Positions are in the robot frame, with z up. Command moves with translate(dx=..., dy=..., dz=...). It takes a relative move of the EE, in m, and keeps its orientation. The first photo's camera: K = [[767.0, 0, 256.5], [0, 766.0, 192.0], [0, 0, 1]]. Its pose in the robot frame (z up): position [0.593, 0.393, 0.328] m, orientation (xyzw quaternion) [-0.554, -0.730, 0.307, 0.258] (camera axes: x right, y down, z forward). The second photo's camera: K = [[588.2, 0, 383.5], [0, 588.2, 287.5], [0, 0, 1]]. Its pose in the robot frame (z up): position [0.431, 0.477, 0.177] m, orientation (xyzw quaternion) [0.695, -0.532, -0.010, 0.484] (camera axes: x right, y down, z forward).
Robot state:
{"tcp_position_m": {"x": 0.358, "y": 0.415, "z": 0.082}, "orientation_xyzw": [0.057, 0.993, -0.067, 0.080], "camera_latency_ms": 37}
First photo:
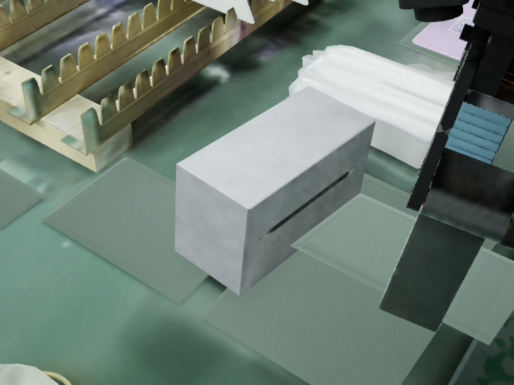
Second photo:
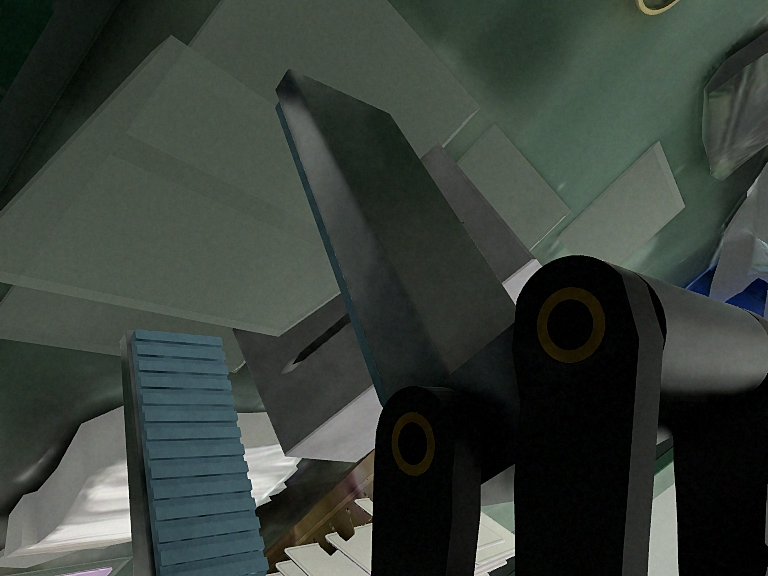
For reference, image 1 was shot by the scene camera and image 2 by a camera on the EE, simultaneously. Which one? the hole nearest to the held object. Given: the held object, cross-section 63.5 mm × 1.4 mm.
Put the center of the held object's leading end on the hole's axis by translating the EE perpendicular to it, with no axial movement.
translate(dx=-0.003, dy=0.002, dz=0.000)
